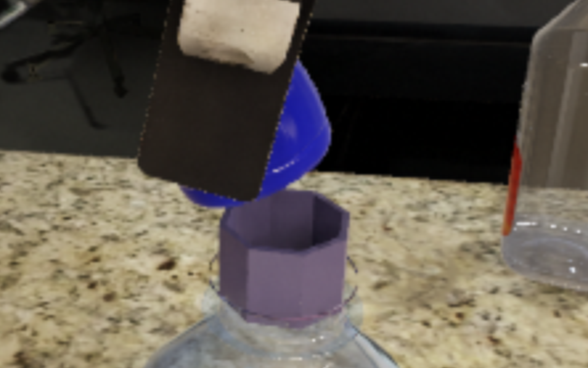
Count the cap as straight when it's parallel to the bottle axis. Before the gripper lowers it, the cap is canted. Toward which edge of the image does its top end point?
Left

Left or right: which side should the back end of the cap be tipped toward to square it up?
Right

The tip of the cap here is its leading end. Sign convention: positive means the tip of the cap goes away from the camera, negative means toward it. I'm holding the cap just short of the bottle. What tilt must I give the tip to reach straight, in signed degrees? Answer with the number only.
3

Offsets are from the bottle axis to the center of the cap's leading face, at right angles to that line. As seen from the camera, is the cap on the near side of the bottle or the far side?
far

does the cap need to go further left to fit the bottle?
no

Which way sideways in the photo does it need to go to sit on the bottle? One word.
right

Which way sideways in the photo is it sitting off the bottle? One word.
left
